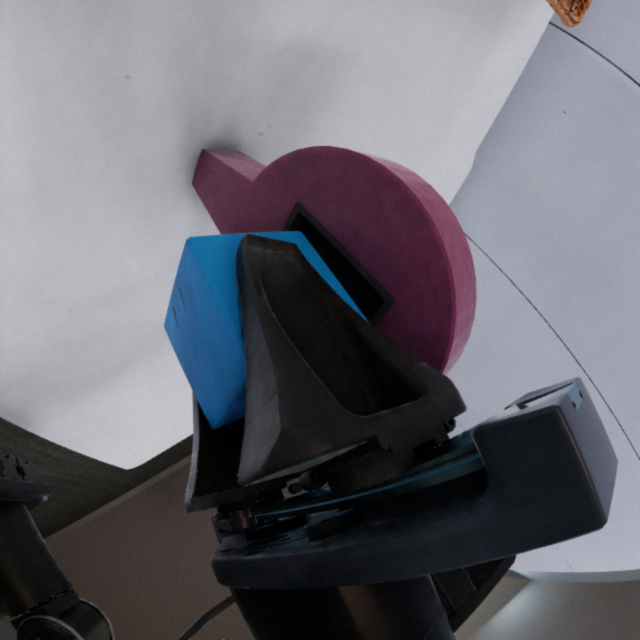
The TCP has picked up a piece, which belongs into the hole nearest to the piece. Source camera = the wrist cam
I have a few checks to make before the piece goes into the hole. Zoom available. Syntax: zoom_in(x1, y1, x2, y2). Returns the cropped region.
zoom_in(60, 120, 420, 480)
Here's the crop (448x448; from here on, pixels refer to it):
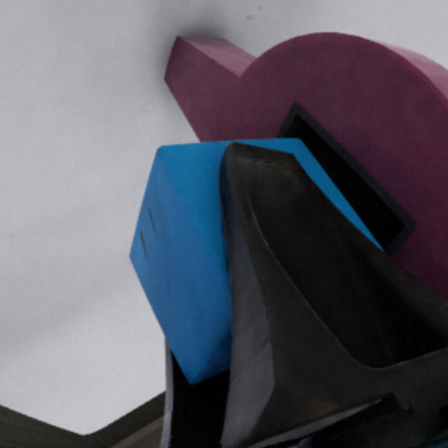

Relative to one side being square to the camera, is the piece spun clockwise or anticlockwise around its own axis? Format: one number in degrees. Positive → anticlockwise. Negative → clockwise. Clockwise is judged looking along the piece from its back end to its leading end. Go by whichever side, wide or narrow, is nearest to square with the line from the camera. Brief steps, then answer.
Across its leading end, its midline runs from (269, 187) to (344, 300)
Square to the camera, that would run from (286, 171) to (322, 309)
So it's rolled about 27° anticlockwise
=> 27

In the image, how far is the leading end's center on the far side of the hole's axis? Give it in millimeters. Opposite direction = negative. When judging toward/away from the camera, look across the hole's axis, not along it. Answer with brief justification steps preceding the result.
Leading end at (304, 240), hole at (310, 222)
Gap along the axis ≈ 3.3 mm
Pushed straight in, it lands at (310, 238)
Its miss has a component of 4.7 px further from the camera
Scale that way ≈ 2.04 px/mm
Offset = 4.7 / 2.04 = 2.3 mm
=> 2.3

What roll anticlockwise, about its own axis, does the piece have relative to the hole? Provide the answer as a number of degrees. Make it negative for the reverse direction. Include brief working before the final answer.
Across its leading end, its midline runs from (269, 187) to (344, 300)
Matched to the hole, that would run from (267, 190) to (346, 297)
So it's rolled about 4° clockwise
=> -4
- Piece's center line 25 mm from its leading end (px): (244, 256)
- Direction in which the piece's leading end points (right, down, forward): [0.69, -0.21, 0.69]
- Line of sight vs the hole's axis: 45°
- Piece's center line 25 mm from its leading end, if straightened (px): (247, 261)
